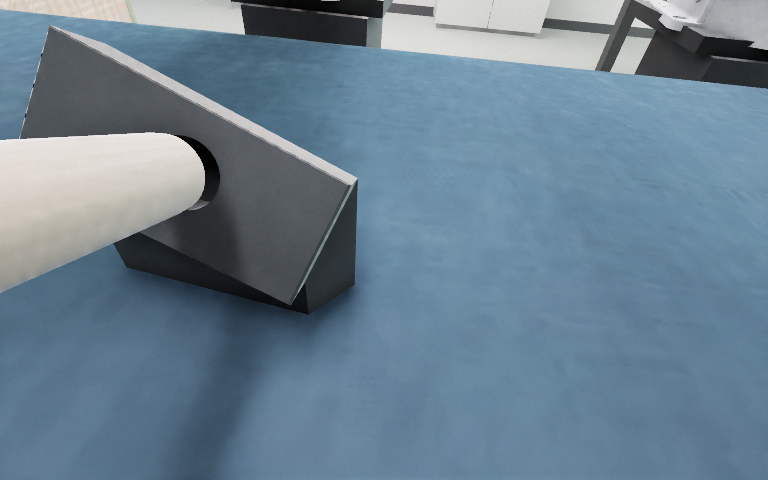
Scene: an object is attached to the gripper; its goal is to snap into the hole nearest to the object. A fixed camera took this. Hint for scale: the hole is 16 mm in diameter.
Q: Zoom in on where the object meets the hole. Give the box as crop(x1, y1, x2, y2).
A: crop(0, 10, 340, 350)
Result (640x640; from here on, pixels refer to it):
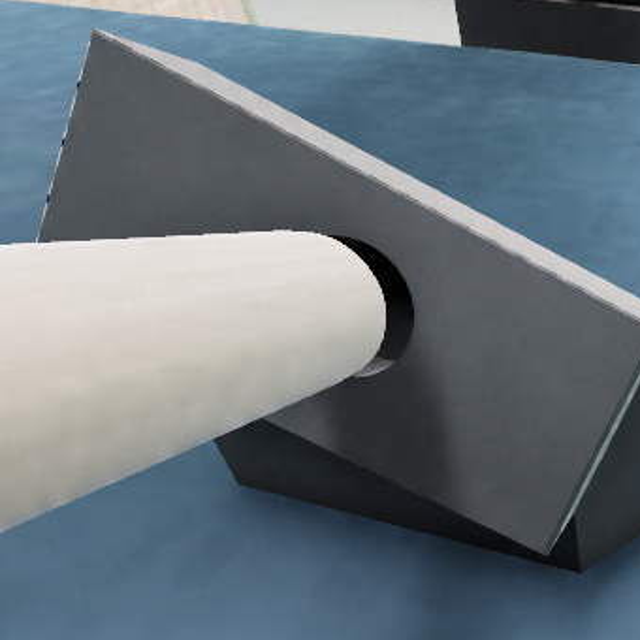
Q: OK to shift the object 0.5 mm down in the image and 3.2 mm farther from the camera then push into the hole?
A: Yes. It's already straight, so go ahead.
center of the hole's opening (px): (344, 307)
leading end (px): (325, 305)
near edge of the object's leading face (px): (390, 295)
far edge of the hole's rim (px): (276, 317)
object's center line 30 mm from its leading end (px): (40, 361)
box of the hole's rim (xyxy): [274, 236, 414, 376]
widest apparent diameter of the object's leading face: 148 px
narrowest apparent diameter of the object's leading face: 124 px
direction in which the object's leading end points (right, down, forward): [0.04, -0.29, 0.96]
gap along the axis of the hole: 9.0 mm
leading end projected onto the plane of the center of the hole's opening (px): (370, 298)
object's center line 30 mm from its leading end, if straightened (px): (45, 345)
